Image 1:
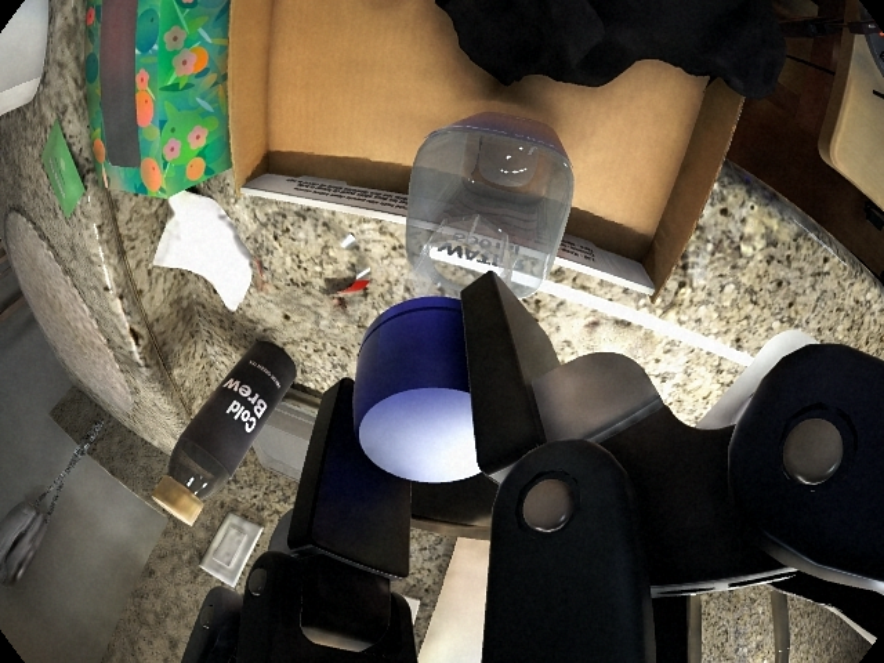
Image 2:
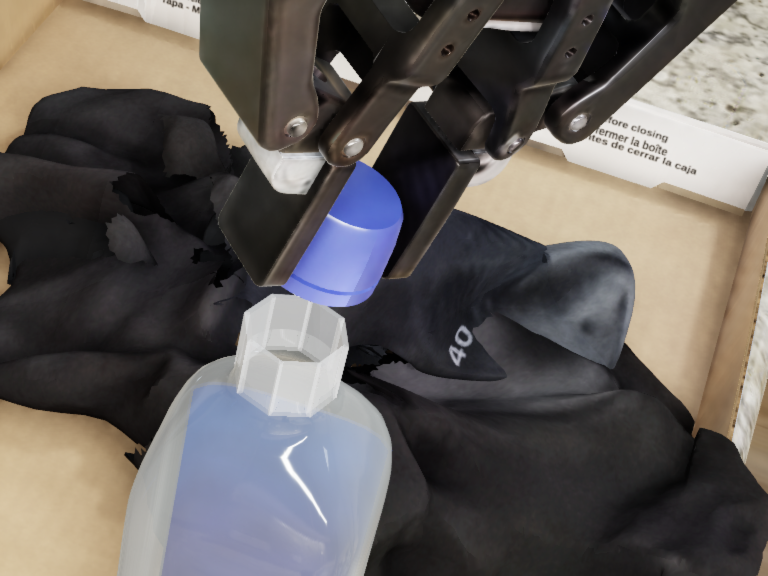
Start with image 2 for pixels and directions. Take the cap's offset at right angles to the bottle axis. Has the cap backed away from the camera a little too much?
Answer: No
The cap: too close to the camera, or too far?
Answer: Too close
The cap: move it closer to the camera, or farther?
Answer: Farther
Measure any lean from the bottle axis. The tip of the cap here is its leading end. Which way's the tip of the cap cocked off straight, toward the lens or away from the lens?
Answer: Toward
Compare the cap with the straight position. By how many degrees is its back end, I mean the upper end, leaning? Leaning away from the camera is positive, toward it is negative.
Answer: +4°
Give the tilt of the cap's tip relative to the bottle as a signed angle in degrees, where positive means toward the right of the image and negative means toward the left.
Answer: -13°
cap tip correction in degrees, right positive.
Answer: 13
